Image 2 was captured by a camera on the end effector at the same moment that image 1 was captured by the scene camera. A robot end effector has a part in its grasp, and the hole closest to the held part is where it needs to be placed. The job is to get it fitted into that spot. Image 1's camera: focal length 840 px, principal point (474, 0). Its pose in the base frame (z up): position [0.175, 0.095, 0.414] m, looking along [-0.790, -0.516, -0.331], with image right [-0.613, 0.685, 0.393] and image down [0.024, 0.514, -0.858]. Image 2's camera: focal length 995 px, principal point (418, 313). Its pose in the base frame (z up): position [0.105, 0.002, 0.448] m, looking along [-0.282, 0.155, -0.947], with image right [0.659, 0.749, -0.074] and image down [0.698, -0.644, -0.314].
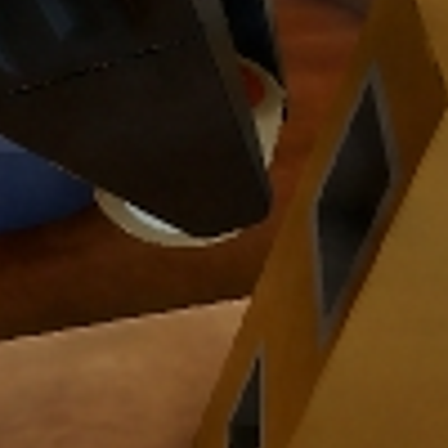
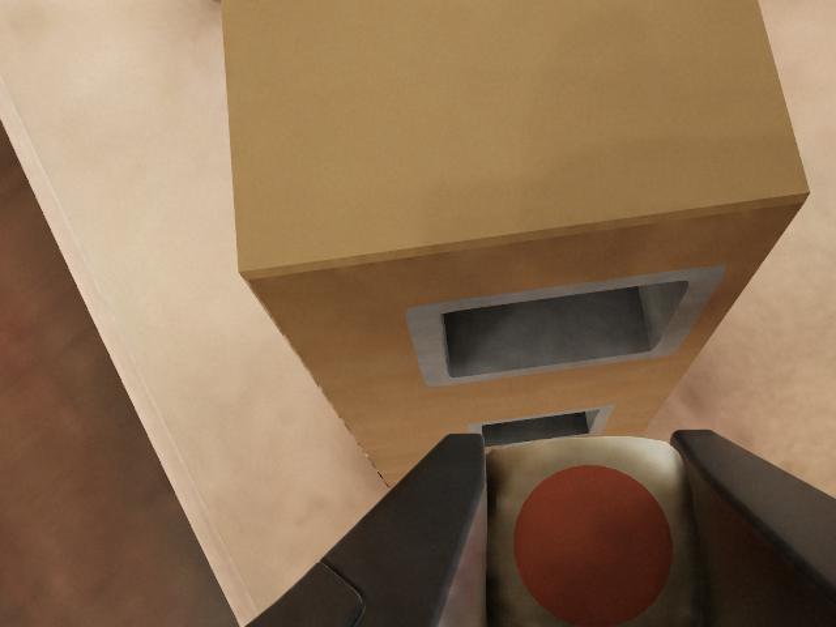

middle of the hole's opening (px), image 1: (349, 194)
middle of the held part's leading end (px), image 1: (265, 159)
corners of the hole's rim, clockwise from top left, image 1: (370, 78), (391, 179), (325, 323), (316, 205)
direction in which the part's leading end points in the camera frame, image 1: [0.92, 0.29, 0.27]
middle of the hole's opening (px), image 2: (556, 334)
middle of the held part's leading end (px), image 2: (575, 450)
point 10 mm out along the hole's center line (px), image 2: (571, 418)
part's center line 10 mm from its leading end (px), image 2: (582, 545)
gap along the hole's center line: 14.1 mm
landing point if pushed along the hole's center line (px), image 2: (554, 327)
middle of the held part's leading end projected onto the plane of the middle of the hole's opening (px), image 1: (355, 178)
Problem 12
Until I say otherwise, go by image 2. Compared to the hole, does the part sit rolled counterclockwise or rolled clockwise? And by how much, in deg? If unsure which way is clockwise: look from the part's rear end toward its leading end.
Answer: 0.1° clockwise
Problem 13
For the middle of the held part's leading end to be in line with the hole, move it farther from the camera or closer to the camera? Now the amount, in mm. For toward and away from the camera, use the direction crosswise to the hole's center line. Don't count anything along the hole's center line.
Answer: 2.8 mm farther
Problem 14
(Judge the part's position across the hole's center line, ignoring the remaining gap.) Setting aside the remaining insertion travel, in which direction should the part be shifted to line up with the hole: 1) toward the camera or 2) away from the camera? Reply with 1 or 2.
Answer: 2
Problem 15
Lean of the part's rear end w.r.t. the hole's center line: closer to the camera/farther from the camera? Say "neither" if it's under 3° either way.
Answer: neither
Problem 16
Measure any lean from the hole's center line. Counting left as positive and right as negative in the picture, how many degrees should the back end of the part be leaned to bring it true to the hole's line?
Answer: -5.4°
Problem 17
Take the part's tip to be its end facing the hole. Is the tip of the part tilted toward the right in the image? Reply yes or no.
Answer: yes
